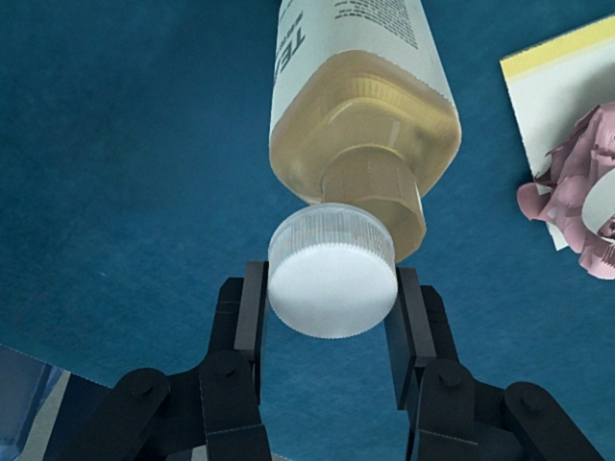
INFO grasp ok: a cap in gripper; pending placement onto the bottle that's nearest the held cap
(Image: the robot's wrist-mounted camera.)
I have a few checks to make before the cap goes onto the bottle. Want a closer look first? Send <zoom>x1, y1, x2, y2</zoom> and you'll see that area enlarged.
<zoom>140, 140, 460, 460</zoom>
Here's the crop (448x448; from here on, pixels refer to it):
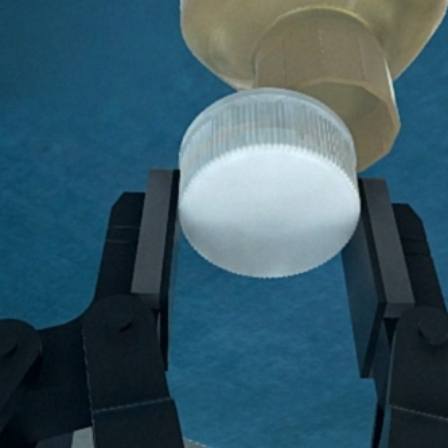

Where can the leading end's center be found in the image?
[266, 159]

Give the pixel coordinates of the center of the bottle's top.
[326, 131]

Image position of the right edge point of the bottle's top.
[400, 126]

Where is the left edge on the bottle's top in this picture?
[253, 136]

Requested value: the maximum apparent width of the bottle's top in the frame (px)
147 px

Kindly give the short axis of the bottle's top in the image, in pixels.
101 px

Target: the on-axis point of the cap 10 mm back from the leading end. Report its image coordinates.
[268, 190]

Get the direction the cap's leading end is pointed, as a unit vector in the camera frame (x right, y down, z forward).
[0.01, -0.59, 0.80]

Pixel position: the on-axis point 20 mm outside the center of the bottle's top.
[334, 201]

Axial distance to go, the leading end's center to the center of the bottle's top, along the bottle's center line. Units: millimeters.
6 mm

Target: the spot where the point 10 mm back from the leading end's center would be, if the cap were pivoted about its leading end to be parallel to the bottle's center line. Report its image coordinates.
[268, 195]

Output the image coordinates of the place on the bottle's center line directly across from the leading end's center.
[328, 152]

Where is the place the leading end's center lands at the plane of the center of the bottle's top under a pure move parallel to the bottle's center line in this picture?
[265, 138]

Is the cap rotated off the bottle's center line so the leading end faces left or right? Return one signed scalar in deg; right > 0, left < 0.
-1

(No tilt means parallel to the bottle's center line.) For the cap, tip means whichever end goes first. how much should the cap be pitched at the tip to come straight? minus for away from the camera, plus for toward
+9°

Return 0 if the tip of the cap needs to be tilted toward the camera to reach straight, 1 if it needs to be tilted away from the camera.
0

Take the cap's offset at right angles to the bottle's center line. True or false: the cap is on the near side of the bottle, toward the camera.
False

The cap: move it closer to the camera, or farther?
Closer

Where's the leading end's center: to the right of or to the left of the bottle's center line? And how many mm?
left, 13 mm

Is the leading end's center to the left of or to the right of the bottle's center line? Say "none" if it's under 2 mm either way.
left
